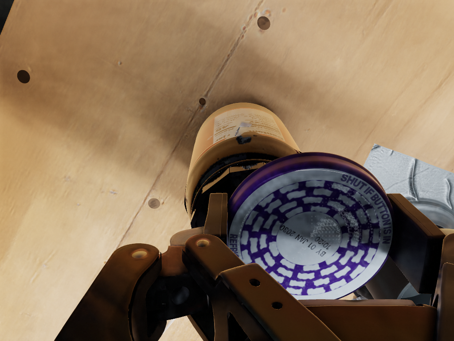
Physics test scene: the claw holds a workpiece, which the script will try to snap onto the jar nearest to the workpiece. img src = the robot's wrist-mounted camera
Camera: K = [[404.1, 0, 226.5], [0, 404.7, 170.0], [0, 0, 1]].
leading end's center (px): (305, 228)
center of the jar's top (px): (255, 228)
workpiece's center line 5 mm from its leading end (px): (307, 235)
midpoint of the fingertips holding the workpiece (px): (300, 208)
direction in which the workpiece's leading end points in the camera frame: [-0.01, -0.43, 0.90]
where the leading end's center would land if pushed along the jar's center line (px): (295, 204)
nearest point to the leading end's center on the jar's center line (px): (260, 256)

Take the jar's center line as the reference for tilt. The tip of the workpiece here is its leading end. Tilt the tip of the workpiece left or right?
Left

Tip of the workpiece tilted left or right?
Right

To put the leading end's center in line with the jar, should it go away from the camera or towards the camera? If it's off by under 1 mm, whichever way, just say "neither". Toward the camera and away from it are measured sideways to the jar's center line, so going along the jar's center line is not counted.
away

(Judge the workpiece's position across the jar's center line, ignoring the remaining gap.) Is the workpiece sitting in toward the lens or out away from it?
in

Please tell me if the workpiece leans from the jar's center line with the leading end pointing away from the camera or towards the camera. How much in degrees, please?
5.4° towards

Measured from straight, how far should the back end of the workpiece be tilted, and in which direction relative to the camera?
5.4°, toward the camera
